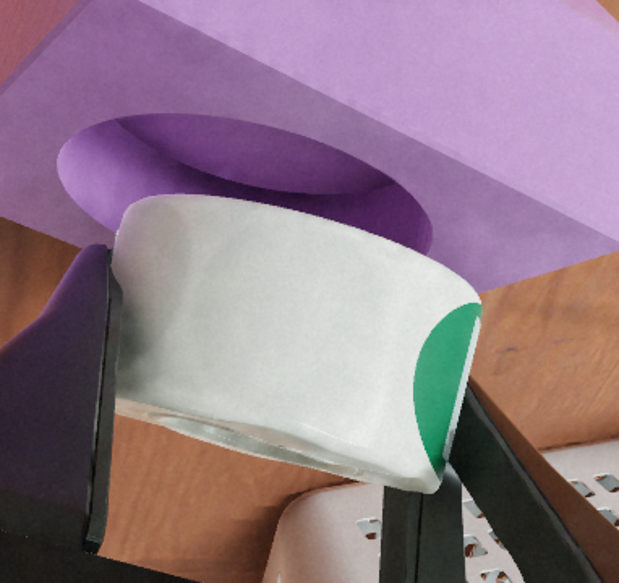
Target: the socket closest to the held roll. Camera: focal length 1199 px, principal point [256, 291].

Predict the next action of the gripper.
Tilt the held roll's tail end 3° to the right and 9° nearer to the camera, pivoting on its leading end. Move the held roll 9.9 mm to the left and 2.7 mm nearer to the camera. Then slide it straight in.
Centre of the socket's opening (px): [243, 211]
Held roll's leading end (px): [302, 259]
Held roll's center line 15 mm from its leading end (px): [275, 357]
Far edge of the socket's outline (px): [233, 277]
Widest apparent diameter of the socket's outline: 382 px
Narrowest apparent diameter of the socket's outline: 154 px
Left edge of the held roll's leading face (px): [125, 211]
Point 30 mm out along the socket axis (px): [199, 407]
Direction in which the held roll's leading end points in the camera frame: [0.26, -0.95, 0.19]
